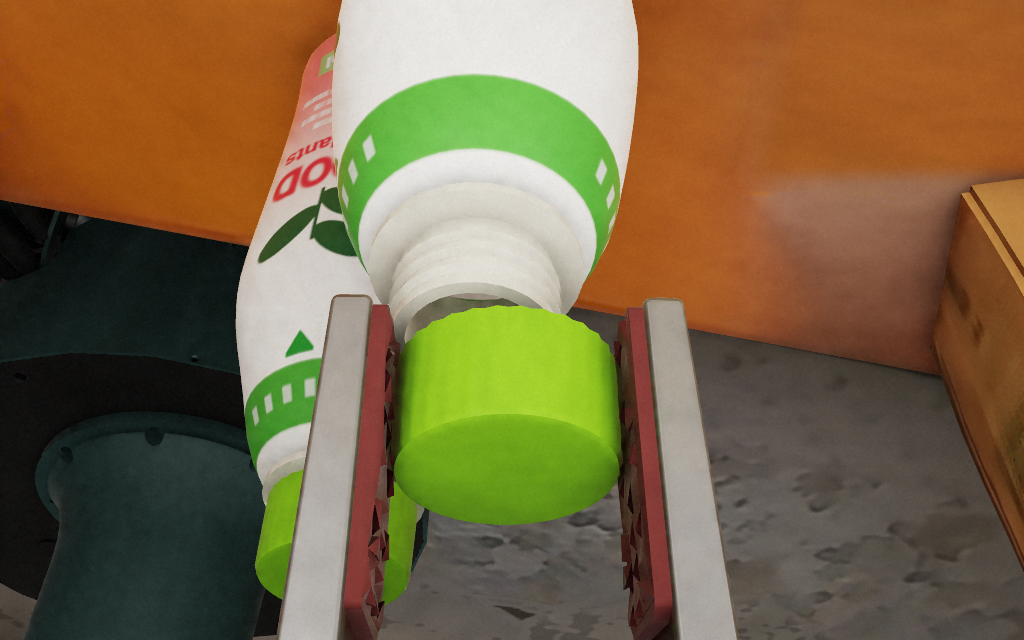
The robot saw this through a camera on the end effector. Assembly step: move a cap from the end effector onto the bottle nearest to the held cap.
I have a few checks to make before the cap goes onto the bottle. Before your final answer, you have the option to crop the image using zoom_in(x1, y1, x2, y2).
zoom_in(300, 220, 680, 600)
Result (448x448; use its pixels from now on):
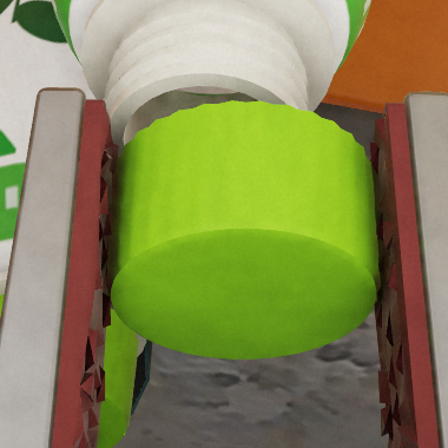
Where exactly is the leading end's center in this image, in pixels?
(243, 183)
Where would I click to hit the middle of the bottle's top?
(205, 144)
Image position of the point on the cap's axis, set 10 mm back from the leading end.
(243, 254)
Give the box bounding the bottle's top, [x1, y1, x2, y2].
[106, 73, 303, 207]
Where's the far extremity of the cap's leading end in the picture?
(239, 251)
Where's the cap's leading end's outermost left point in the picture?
(112, 181)
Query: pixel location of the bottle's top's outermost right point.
(304, 146)
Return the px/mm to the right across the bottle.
7.9
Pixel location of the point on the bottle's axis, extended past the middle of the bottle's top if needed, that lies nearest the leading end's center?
(203, 183)
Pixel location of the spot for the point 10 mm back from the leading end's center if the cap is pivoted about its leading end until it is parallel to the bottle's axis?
(242, 249)
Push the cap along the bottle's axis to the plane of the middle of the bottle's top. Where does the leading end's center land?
(243, 144)
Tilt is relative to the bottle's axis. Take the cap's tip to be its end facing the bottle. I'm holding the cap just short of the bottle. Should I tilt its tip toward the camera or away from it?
Away from the camera.
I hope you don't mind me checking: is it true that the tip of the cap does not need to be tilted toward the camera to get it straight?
Yes
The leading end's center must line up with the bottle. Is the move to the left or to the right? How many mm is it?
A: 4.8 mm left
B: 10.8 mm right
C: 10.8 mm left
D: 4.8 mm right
A
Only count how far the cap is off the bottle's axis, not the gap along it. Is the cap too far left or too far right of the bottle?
right
